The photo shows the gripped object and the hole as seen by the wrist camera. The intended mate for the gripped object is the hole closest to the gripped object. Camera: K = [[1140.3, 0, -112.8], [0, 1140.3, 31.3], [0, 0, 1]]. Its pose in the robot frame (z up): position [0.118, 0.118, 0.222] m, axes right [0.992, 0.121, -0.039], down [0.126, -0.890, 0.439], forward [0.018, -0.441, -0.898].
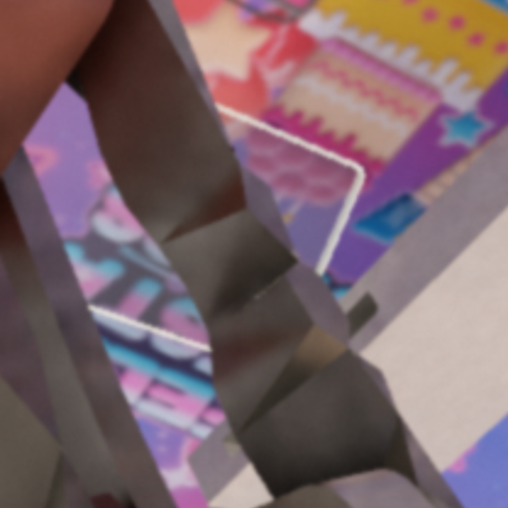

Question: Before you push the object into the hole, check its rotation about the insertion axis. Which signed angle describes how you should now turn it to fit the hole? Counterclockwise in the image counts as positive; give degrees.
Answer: -24°
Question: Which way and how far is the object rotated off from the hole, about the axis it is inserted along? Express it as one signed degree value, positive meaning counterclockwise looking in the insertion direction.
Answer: +24°
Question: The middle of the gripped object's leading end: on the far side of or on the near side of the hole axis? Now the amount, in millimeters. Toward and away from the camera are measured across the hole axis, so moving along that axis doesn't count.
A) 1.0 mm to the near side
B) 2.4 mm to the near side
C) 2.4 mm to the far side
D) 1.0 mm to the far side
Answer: B
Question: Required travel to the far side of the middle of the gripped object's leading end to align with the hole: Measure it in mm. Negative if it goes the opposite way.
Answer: 2.4
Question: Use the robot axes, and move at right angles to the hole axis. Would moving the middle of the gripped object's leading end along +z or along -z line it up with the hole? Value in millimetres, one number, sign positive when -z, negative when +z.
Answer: -7.3
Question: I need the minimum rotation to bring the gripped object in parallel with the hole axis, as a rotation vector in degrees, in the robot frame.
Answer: [2, 7, -2]
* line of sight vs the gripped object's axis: 50°
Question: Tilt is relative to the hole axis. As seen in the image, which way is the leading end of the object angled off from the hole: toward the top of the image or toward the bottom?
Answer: bottom
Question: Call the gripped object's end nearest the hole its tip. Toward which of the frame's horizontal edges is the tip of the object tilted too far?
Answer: Toward the bottom edge
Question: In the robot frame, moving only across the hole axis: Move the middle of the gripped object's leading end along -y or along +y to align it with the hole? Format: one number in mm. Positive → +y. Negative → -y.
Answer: -14.8
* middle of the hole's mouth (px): [297, 378]
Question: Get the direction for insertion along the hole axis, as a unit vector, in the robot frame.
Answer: [0.89, -0.37, -0.27]
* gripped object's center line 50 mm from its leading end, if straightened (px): [68, 185]
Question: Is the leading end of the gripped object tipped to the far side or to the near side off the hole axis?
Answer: near side
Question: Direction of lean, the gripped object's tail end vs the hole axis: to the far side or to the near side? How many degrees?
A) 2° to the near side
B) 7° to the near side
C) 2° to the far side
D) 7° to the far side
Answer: D
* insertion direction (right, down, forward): [0.85, 0.32, 0.42]
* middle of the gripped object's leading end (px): [321, 271]
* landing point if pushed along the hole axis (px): [335, 275]
